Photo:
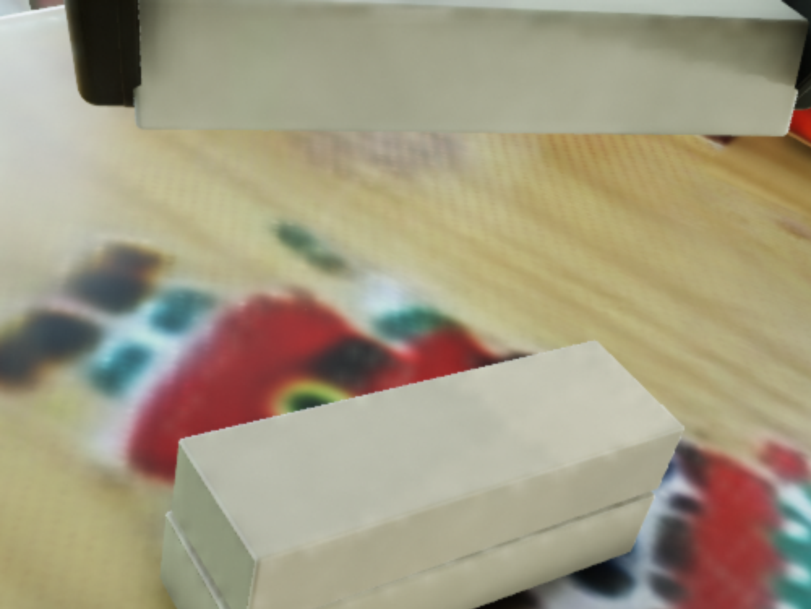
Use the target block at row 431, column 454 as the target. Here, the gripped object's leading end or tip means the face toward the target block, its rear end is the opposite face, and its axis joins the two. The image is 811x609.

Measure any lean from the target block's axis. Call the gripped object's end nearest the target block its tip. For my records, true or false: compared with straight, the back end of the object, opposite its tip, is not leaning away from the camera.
False
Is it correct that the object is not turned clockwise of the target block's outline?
No
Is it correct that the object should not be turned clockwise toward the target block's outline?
Yes
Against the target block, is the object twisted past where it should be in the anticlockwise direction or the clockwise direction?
clockwise
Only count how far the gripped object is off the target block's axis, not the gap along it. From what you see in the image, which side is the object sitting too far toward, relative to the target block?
The left
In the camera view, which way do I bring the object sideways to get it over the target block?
To the right
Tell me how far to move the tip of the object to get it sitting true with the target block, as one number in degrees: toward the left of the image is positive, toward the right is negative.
8°
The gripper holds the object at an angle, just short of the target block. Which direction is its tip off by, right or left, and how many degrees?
Right, 8 degrees
